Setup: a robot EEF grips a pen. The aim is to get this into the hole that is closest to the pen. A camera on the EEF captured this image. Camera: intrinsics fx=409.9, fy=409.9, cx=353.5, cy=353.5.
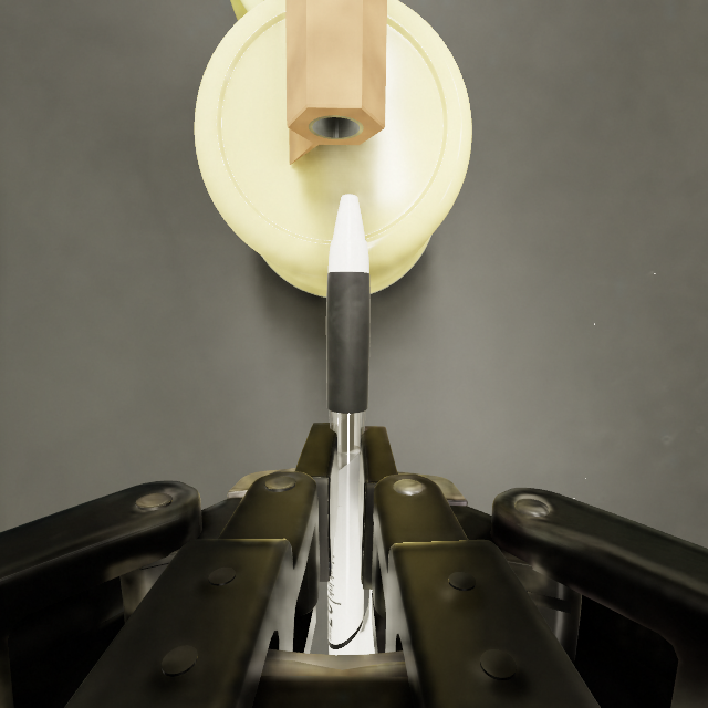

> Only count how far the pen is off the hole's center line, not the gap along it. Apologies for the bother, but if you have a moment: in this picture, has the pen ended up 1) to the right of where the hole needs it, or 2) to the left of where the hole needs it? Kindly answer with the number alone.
1
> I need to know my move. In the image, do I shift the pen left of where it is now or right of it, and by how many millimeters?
Left of it, 3.3 mm
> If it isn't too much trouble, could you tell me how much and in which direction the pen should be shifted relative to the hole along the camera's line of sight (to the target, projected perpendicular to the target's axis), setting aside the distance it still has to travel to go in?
2.2 mm toward the camera
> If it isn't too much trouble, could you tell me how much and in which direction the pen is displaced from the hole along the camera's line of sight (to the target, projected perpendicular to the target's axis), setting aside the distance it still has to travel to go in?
2.2 mm away from the camera
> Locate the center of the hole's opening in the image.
[336, 128]
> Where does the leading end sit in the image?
[349, 196]
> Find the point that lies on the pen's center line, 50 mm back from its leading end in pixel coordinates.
[347, 396]
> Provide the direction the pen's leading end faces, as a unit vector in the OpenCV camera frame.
[0.01, -0.99, -0.12]
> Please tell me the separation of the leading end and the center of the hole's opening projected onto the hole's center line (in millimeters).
14.8 mm
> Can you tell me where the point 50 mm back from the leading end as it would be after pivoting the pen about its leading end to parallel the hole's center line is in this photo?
[347, 396]
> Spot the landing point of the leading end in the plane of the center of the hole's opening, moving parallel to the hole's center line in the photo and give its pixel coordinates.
[349, 132]
